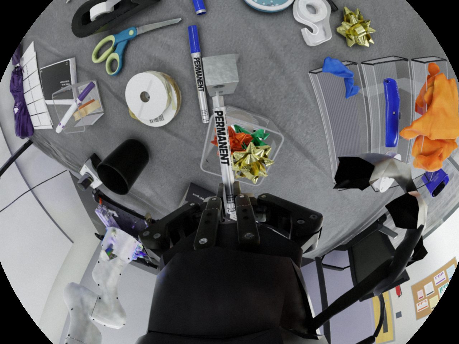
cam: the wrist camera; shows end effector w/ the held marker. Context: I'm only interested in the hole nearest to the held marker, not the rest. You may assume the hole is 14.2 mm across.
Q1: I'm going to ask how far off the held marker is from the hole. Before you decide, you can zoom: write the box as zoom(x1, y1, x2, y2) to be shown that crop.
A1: zoom(160, 60, 260, 160)
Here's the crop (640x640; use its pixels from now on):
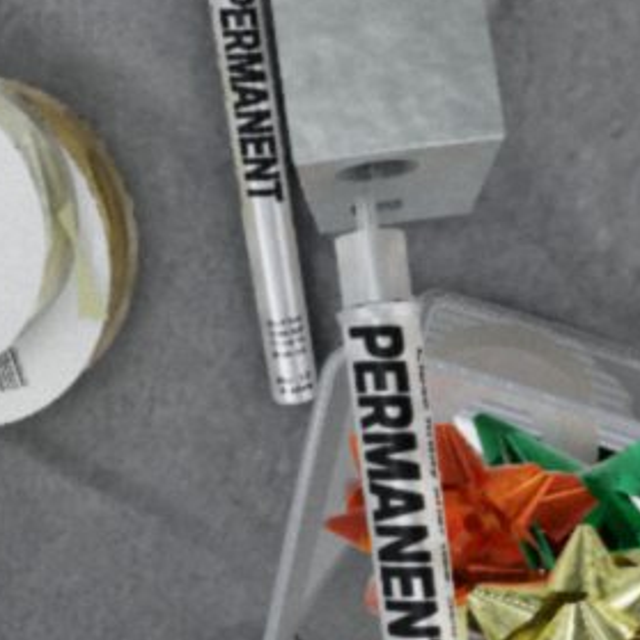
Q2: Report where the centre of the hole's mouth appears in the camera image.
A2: (376, 170)
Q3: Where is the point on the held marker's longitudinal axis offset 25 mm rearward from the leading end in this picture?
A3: (381, 333)
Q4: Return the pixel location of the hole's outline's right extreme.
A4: (420, 164)
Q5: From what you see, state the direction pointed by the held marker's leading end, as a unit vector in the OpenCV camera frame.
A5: [-0.12, -0.97, -0.23]
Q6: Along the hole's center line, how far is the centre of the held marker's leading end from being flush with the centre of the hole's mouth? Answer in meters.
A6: 0.0029 m
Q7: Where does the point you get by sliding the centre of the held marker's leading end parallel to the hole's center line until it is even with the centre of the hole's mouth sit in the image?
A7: (361, 172)
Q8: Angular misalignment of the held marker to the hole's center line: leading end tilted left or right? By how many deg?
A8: 1° right
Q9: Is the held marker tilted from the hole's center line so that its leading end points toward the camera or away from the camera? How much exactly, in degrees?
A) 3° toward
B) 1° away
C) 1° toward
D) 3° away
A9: D
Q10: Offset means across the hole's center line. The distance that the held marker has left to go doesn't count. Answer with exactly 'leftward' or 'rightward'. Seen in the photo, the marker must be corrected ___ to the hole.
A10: rightward
